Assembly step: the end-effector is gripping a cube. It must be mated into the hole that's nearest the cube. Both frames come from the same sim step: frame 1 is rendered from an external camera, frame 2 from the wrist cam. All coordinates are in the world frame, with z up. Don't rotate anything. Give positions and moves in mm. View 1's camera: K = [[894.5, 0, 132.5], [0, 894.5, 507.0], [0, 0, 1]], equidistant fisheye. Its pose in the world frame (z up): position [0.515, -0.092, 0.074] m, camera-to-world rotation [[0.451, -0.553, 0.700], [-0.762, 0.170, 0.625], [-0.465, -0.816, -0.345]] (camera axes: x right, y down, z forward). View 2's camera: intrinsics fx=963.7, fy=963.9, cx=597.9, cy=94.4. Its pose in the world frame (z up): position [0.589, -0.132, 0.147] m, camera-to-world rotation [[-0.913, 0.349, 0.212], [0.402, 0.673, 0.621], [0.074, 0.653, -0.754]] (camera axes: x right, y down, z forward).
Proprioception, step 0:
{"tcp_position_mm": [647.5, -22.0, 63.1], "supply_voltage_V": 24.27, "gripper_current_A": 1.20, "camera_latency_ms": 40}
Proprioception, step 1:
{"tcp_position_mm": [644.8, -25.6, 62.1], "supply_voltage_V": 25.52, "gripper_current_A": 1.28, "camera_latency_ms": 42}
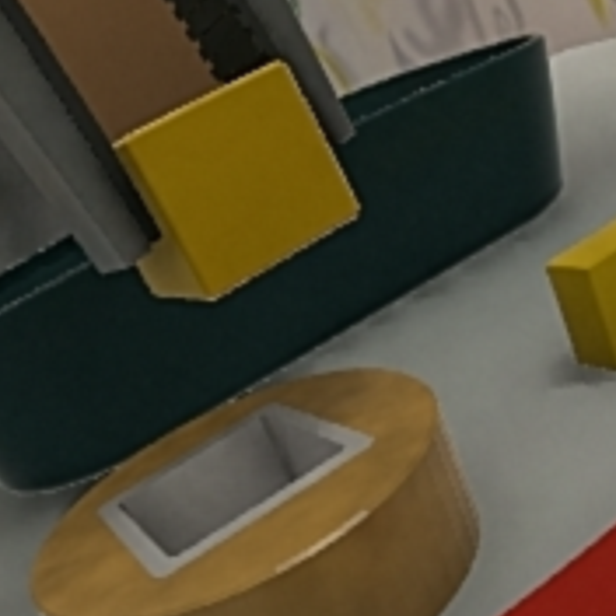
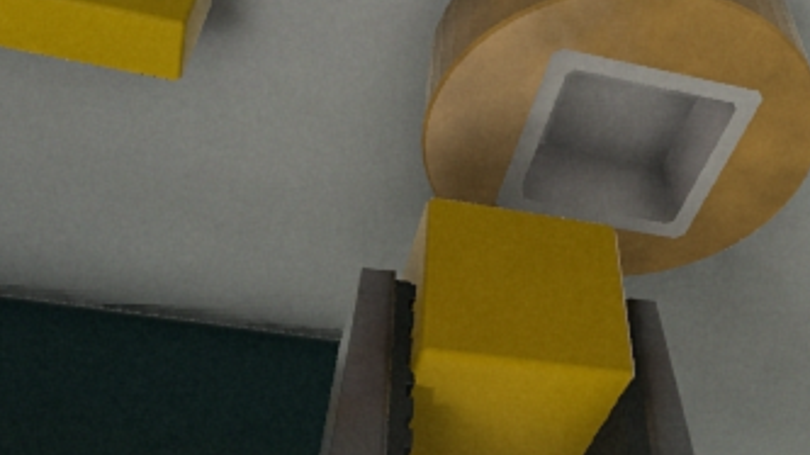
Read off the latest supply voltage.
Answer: 25.52 V
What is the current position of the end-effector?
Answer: [644.8, -25.6, 62.1]
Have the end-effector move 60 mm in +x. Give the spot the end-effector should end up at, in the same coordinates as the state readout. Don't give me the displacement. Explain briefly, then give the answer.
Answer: Now at [644.8, -25.6, 62.1]
Move by [60.0, 0.0, 0.0]
x: 644.8 + 60.0 = 704.8
y: -25.6 + 0.0 = -25.6
z: 62.1 + 0.0 = 62.1
=> [704.8, -25.6, 62.1]
